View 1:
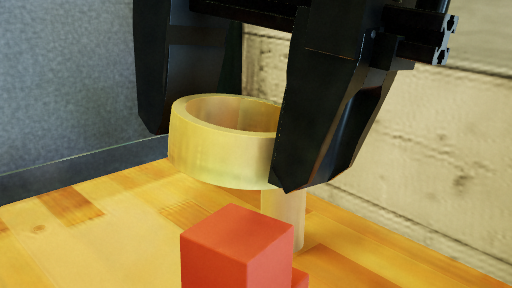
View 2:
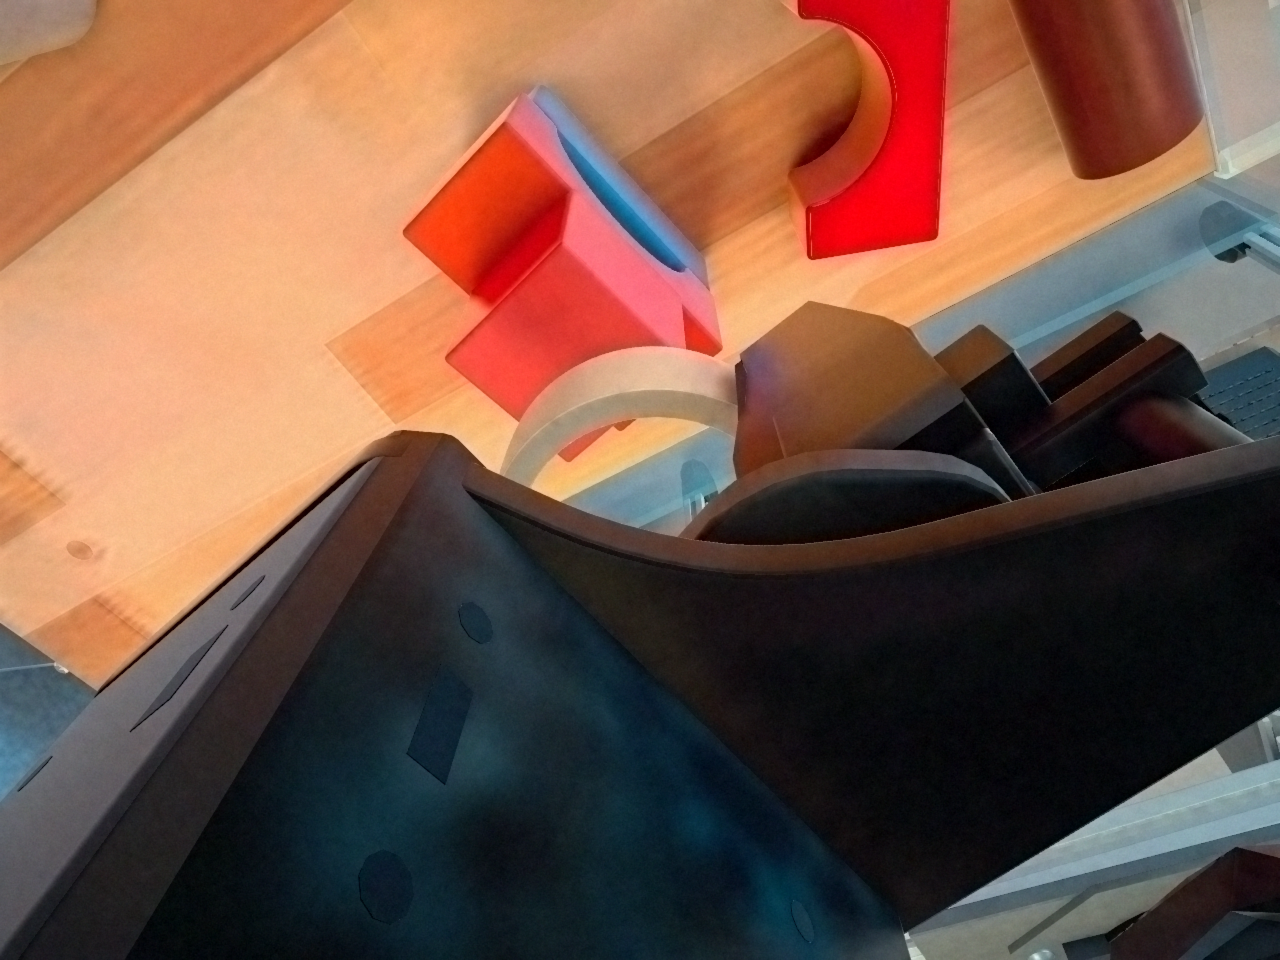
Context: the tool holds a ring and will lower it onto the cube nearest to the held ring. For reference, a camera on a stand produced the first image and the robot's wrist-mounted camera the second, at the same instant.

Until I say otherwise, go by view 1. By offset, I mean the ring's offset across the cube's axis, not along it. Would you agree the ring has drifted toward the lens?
Yes

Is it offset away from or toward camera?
Toward

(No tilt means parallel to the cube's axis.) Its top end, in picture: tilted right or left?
right

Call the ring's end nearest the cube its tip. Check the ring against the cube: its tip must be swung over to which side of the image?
Right
